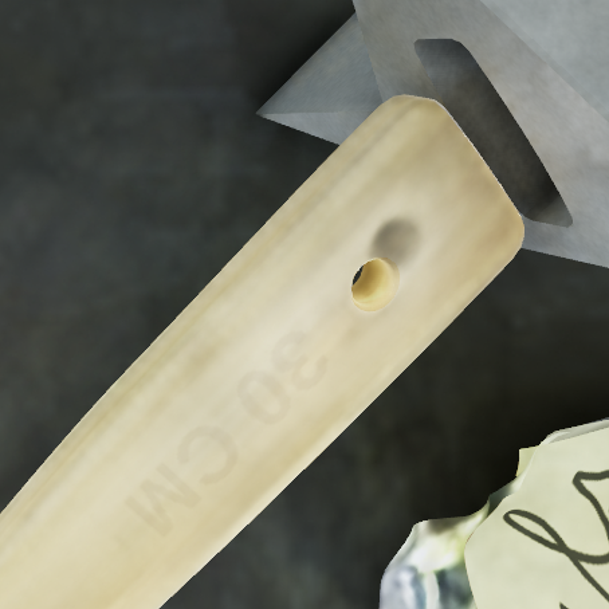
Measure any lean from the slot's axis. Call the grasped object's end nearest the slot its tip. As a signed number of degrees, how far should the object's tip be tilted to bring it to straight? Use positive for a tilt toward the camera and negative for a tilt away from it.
-4°
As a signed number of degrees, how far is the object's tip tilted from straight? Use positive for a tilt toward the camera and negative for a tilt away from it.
+4°
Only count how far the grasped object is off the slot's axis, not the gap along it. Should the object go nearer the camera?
Yes
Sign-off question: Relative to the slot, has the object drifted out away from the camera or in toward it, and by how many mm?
Out away from the camera, 2 mm
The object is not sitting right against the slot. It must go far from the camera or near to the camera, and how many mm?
Near to the camera, by 2 mm.
